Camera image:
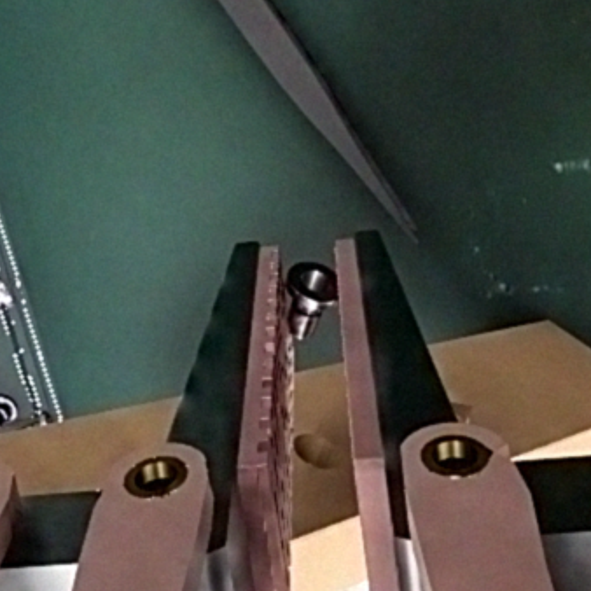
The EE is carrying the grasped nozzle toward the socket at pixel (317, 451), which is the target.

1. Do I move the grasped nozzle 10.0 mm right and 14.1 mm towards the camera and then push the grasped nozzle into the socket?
No. That move goes the wrong way. Tilt the grasped nozzle's back end 15 degrees away from the camera, pivoting on its leading end. Move the grasped nozzle 10.0 mm right and 14.1 mm away from the camera. Then slide it straight in.
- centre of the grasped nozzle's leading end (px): [299, 327]
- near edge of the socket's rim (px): [312, 466]
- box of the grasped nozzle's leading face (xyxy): [283, 316, 314, 339]
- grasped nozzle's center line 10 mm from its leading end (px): [315, 282]
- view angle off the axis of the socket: 57 degrees
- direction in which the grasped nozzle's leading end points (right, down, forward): [-0.22, 0.84, 0.50]
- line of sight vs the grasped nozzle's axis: 48 degrees
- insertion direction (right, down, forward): [-0.29, 0.92, 0.26]
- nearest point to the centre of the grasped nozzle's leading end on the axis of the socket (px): [368, 315]
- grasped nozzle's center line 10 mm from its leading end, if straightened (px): [318, 274]
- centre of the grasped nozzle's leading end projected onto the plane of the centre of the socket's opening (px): [247, 472]
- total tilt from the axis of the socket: 15 degrees
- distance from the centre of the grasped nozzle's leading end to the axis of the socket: 17.3 mm
